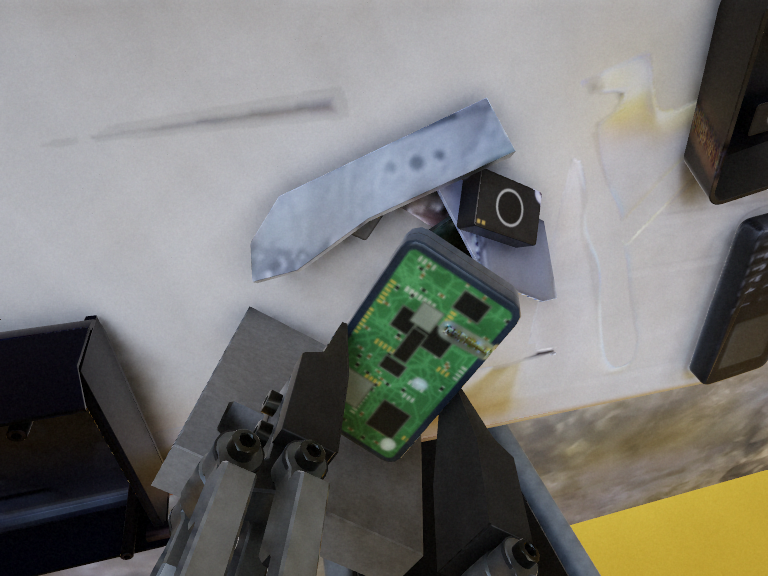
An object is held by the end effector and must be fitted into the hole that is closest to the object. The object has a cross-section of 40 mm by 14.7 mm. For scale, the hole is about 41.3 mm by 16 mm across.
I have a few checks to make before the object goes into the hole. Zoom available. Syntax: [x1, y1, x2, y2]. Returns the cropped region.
[90, 160, 490, 560]
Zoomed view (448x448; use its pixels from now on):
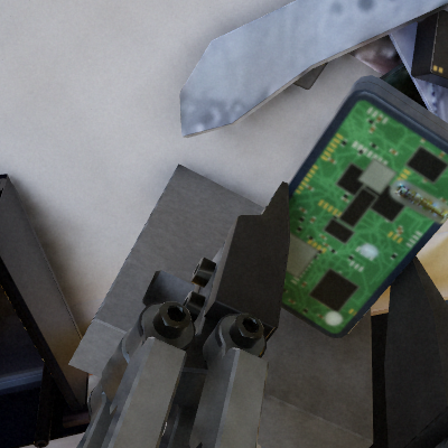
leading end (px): [289, 295]
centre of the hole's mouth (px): [209, 312]
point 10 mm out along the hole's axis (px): [223, 292]
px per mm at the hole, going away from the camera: 2.4
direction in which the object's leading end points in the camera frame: [-0.52, 0.75, 0.42]
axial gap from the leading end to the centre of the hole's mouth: 19.7 mm
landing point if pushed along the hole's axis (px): [259, 334]
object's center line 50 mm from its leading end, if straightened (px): [378, 179]
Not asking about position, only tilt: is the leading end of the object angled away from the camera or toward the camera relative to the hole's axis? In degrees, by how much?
0°
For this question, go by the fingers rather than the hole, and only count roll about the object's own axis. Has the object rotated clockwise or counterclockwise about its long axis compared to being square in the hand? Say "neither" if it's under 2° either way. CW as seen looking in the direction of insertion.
clockwise
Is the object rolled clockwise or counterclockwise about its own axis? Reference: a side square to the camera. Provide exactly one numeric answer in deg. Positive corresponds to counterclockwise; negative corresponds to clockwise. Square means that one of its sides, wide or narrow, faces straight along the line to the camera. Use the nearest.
10
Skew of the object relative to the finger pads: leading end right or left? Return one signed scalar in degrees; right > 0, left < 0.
0
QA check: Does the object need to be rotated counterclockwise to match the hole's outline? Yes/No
Yes
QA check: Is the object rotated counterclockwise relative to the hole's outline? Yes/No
No
